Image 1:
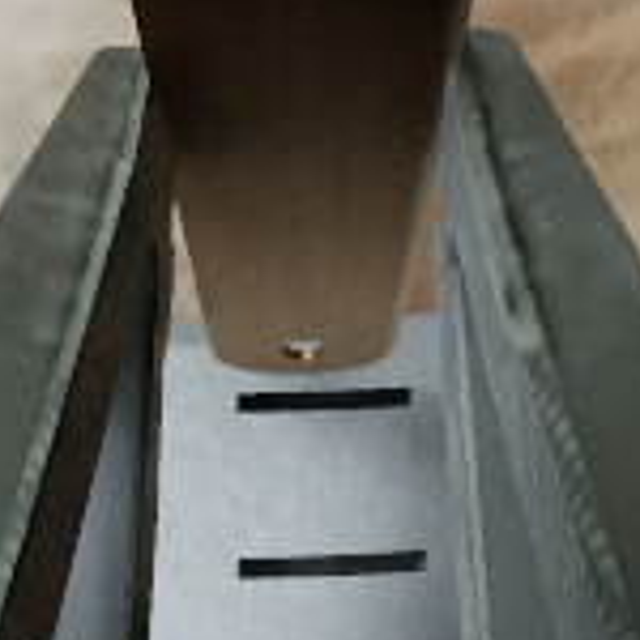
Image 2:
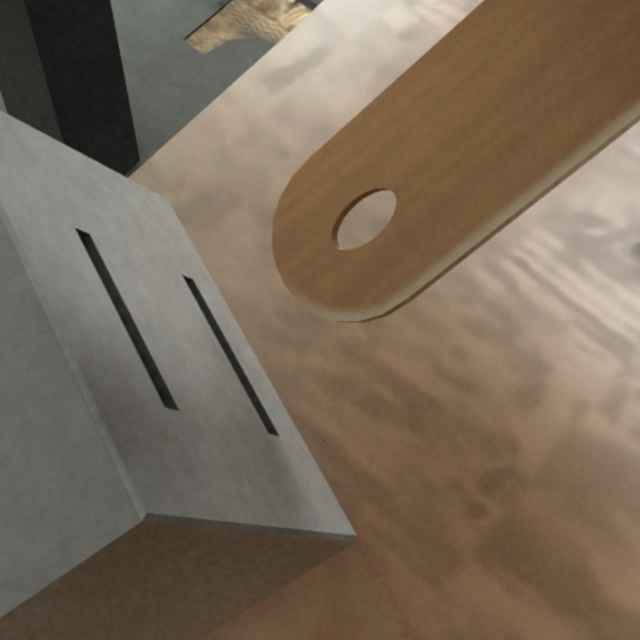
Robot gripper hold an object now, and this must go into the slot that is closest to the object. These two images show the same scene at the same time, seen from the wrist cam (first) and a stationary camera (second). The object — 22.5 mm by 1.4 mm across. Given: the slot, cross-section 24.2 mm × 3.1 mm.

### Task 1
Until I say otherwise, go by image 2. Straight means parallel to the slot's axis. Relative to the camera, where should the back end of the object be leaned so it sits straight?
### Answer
Away from the camera

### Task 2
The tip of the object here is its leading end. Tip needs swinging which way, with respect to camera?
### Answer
Toward the camera.

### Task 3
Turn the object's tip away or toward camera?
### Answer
toward

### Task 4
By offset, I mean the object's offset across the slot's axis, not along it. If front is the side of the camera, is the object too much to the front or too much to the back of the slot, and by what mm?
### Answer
Too much to the back, 1.8 mm.

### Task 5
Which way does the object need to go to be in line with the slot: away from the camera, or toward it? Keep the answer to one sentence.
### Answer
It needs to go toward the camera.

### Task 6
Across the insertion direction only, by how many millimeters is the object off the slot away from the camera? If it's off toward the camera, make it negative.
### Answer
+1.8 mm

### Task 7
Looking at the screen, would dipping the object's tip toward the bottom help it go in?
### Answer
No

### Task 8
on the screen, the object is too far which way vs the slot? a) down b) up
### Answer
b

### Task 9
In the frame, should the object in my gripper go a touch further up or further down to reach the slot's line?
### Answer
down

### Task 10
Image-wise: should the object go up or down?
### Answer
Down
